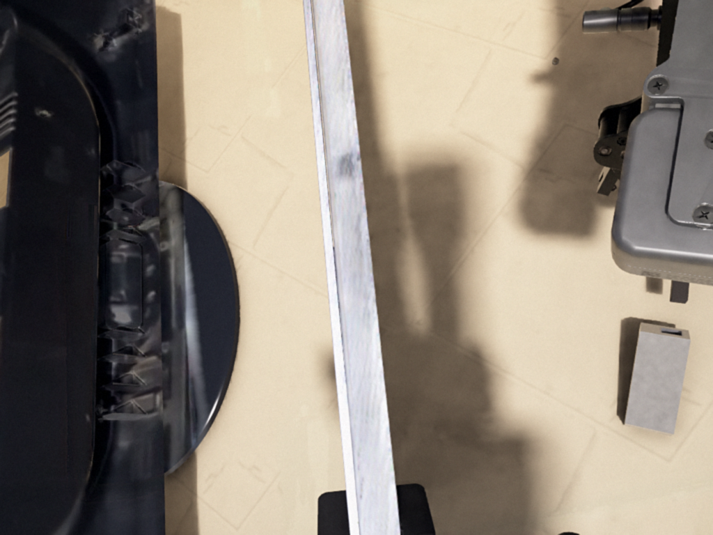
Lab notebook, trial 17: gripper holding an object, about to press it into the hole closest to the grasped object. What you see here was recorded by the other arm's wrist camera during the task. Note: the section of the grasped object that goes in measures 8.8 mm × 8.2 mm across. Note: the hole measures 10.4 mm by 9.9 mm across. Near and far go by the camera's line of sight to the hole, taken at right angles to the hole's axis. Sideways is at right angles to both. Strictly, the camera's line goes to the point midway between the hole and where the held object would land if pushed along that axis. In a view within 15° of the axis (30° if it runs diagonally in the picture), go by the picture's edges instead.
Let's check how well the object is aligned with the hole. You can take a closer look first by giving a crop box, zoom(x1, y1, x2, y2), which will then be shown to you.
zoom(613, 270, 713, 370)
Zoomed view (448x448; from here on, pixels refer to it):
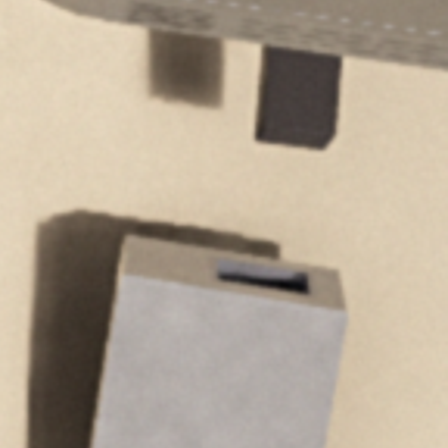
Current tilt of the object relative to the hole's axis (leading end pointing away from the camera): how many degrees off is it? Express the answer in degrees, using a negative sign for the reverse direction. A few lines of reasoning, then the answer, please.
If it were straight, the object would be seen about 79° from end-on
It's seen about 101° from end-on
Its rear end leans 101 - 79 = 22° further from the camera, so its leading end points nearer to the camera
Final answer: -22
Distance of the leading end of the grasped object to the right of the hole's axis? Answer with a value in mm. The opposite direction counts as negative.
0.9
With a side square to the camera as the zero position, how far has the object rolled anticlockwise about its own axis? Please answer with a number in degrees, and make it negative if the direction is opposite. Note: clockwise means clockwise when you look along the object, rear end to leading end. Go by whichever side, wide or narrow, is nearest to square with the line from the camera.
5
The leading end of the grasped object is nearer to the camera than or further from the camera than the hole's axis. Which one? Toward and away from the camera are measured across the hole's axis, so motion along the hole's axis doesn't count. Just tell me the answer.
Nearer
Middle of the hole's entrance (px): (262, 276)
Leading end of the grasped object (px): (294, 140)
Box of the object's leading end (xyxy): [253, 128, 336, 151]
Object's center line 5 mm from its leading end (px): (298, 97)
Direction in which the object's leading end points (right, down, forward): [-0.18, 0.97, -0.18]
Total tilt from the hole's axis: 23°
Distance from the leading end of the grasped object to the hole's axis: 5.7 mm
